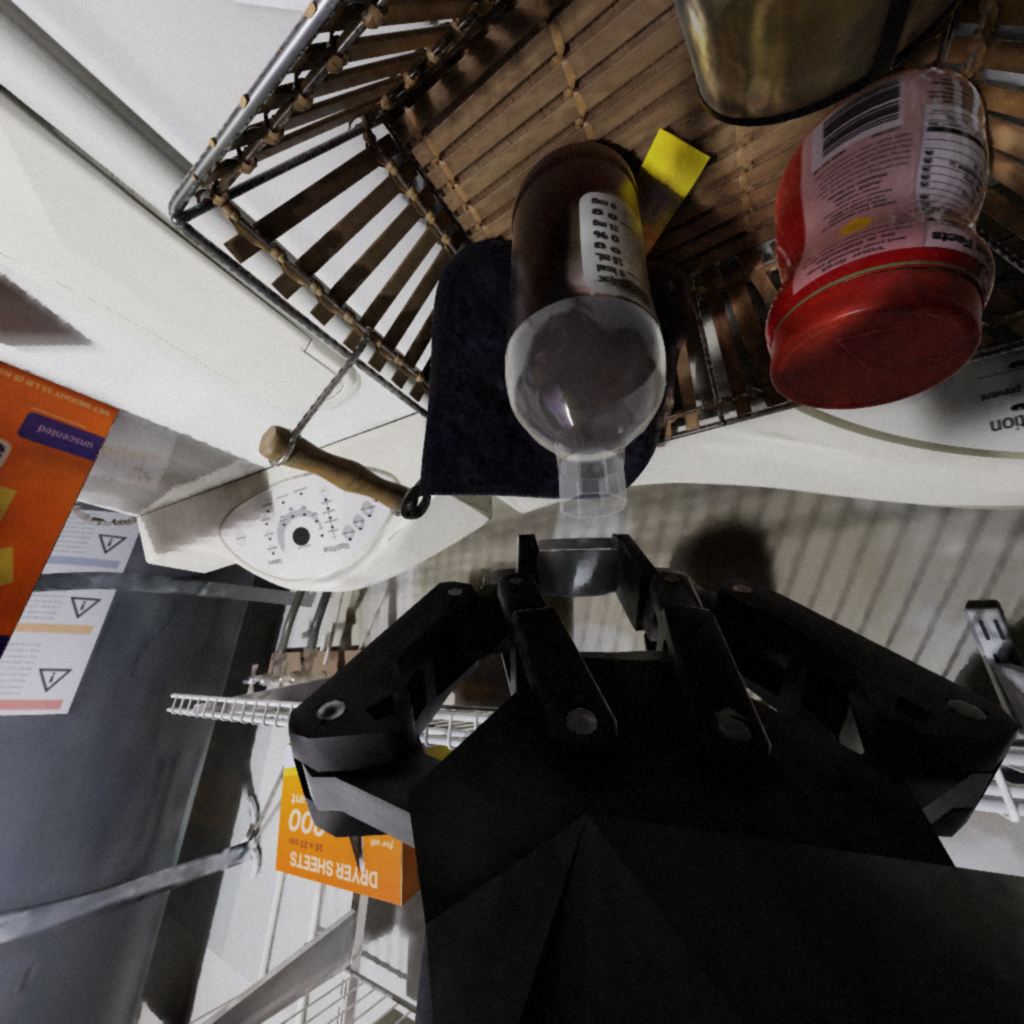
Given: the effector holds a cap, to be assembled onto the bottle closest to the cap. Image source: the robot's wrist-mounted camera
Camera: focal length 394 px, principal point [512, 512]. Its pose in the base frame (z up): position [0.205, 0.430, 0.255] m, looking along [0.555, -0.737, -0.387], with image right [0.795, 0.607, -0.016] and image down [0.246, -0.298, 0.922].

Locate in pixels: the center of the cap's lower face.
[577, 538]
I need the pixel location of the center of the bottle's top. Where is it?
[592, 506]
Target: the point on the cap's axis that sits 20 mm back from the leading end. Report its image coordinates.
[579, 590]
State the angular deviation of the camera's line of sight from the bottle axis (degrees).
67°
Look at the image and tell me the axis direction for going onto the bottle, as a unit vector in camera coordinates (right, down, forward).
[0.02, -0.92, 0.39]
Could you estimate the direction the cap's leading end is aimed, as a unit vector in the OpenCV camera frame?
[-0.02, -1.00, 0.09]
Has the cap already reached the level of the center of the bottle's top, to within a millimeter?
no
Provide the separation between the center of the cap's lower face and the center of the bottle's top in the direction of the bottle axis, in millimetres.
11 mm
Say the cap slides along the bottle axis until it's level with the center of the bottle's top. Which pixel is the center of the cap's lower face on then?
[575, 513]
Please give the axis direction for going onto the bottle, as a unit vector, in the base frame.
[0.00, 0.00, -1.00]
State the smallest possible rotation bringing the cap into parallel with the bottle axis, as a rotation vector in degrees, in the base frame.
[-13, -12, 0]
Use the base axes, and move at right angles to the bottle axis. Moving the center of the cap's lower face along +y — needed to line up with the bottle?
yes
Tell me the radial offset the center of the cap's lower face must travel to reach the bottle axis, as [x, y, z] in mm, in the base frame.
[-0.2, 9.1, 0.0]
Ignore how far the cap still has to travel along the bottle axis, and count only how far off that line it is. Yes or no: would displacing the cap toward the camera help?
Yes
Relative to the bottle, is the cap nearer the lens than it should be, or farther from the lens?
Farther
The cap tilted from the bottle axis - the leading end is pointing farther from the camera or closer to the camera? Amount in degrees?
closer, 18°
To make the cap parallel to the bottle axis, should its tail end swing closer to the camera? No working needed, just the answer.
yes
